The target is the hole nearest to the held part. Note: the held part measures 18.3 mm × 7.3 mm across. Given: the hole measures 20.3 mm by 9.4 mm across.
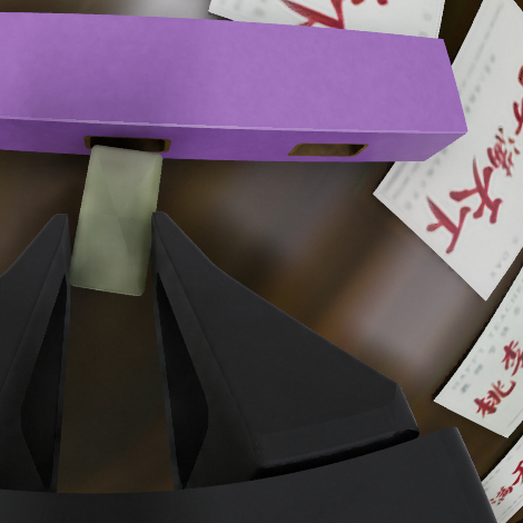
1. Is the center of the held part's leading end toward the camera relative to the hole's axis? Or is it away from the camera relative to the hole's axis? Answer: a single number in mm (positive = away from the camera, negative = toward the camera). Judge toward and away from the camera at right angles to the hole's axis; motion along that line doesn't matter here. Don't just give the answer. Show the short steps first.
Leading end at (127, 152), hole at (127, 144)
Gap along the axis ≈ 3.1 mm
Pushed straight in, it lands at (128, 141)
Its miss has a component of 3.1 px toward the camera
Scale that way ≈ 1.33 px/mm
Offset = 3.1 / 1.33 = 2.3 mm
So: -2.3

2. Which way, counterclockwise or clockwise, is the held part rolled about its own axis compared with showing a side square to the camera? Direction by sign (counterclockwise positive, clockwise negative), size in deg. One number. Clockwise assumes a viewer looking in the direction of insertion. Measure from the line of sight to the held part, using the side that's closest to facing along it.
+2

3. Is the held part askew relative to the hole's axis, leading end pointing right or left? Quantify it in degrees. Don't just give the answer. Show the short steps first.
Leading end at (127, 152)
30 mm back along its center line: (109, 266)
If it were straight, that would be at (121, 267)
The difference has a component of 12.6 px left
At about 4.15 px/mm, that's 12.6 / 4.15 = 3.0 mm
Its rear end leans asin(3.0 / 30) = 6° that way, so its leading end points right
So: Right, 6°
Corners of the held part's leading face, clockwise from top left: (92, 142), (163, 152), (161, 161), (93, 152)
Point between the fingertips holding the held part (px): (110, 232)
